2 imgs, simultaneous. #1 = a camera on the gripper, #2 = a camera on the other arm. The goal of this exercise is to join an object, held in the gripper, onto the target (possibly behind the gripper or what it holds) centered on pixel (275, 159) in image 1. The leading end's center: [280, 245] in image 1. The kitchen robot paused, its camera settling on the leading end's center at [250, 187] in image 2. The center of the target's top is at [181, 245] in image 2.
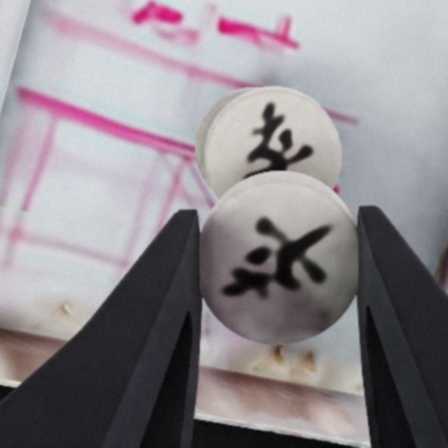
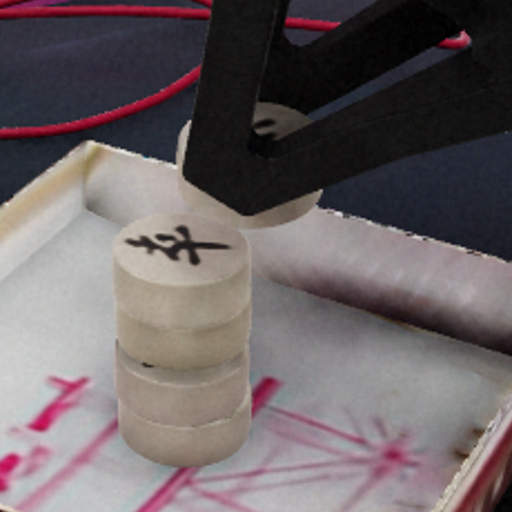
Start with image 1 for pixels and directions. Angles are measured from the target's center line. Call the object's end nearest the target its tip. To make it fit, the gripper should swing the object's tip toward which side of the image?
Left
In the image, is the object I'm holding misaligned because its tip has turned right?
Yes
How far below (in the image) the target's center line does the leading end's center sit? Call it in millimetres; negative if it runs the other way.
12.5
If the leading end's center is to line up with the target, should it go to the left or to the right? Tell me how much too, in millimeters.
right, 0.8 mm
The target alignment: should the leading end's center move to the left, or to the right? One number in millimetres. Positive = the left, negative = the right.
-0.8
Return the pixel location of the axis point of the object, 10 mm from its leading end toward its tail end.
[279, 263]
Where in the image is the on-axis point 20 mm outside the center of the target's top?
[288, 178]
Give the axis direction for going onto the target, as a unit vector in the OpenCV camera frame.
[-0.18, -0.07, 0.98]
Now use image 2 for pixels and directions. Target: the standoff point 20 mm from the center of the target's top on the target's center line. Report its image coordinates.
[184, 153]
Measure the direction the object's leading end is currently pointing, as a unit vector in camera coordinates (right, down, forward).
[0.04, 0.77, 0.63]
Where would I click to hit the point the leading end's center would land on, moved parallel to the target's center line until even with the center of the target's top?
[246, 257]
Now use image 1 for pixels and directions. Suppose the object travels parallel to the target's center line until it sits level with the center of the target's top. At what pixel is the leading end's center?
[271, 223]
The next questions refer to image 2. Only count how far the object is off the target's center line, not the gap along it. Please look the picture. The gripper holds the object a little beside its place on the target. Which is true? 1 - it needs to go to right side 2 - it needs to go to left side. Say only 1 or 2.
2
